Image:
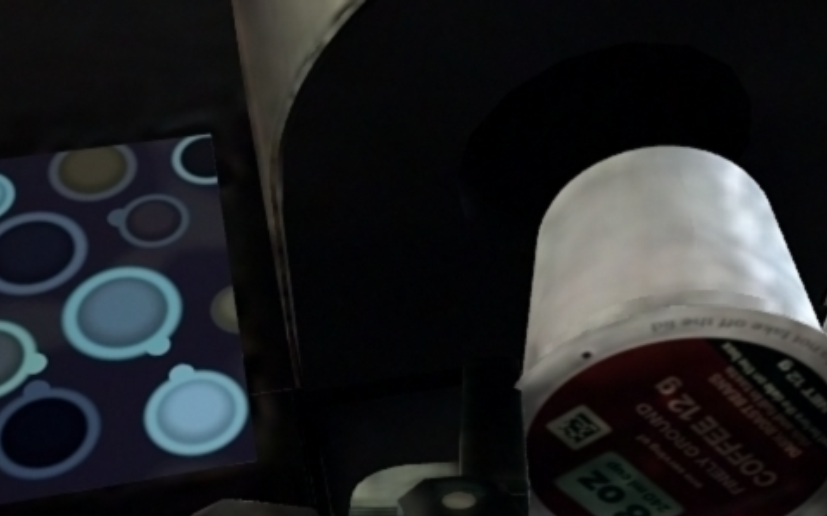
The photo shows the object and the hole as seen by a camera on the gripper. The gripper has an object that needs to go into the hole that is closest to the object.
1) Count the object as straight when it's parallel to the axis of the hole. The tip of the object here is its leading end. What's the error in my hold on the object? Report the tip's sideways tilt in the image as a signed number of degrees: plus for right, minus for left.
8°
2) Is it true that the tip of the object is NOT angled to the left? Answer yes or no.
yes
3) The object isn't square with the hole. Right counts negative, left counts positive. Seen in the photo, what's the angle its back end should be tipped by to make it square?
-8°
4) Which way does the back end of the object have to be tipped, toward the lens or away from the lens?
Away from the lens
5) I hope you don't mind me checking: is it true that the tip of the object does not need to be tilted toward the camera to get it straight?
No
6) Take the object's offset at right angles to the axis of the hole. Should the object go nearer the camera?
No
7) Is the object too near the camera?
Yes
